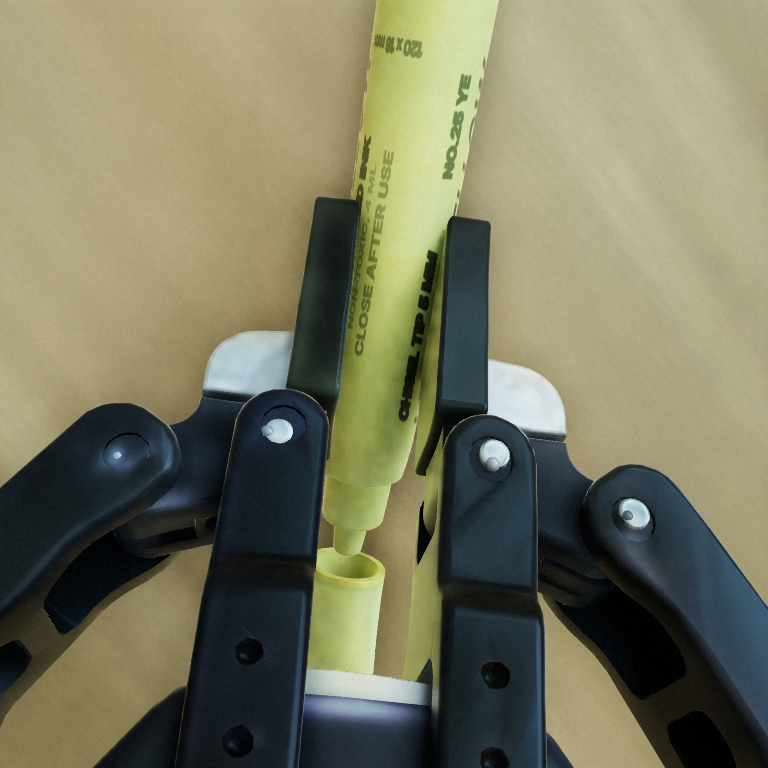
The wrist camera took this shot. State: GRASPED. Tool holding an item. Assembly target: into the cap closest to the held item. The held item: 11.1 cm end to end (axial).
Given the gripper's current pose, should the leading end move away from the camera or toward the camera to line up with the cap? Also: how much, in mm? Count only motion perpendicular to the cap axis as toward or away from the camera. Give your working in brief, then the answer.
Leading end at [345, 557], cap at [346, 563]
Gap along the axis ≈ 2.8 mm
Pushed straight in, it lands at [342, 571]
Its miss has a component of 7.6 px toward the camera
Scale that way ≈ 2.16 px/mm
Offset = 7.6 / 2.16 = 3.5 mm
Answer: Away, 3.5 mm
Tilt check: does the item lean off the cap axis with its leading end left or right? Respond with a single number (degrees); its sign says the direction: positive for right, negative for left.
1
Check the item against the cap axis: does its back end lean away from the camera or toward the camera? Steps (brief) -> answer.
If it were straight, the item would be seen about 67° from end-on
It's seen about 58° from end-on
Its back end leans 67 - 58 = 9° toward the camera, so its leading end points away from the camera
Answer: Toward
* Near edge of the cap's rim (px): [343, 577]
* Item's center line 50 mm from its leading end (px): [387, 303]
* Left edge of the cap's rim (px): [314, 558]
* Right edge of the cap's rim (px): [378, 569]
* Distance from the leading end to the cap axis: 3.6 mm
